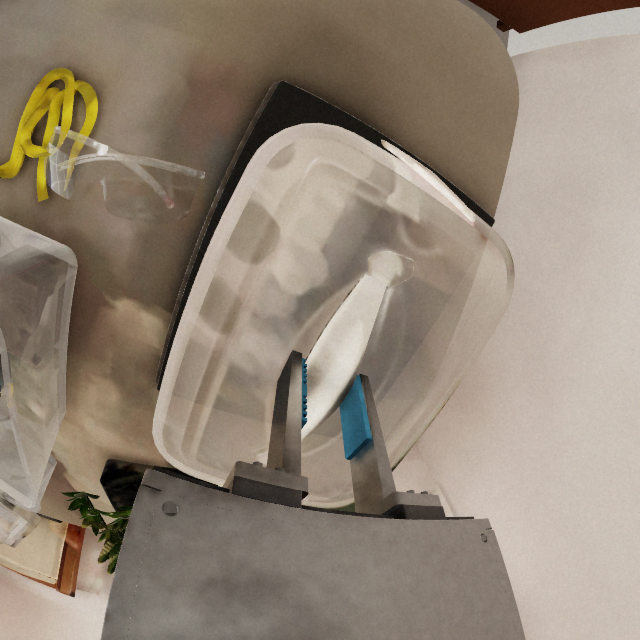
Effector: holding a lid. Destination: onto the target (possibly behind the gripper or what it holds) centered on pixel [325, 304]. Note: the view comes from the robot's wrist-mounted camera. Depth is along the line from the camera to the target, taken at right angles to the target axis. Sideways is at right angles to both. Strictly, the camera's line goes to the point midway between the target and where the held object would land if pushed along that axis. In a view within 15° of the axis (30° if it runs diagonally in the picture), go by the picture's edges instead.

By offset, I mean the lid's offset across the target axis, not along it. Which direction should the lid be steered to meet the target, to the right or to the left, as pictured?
It should be steered to the right.
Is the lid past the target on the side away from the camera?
Yes
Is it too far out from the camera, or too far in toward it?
Too far out from the camera, 10 mm.
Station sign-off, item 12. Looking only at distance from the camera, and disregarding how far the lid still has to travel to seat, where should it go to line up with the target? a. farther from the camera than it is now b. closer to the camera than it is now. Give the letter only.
b
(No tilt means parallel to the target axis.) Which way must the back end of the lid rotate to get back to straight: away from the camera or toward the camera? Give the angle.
Away from the camera, 7°
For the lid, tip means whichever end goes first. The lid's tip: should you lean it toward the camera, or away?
toward
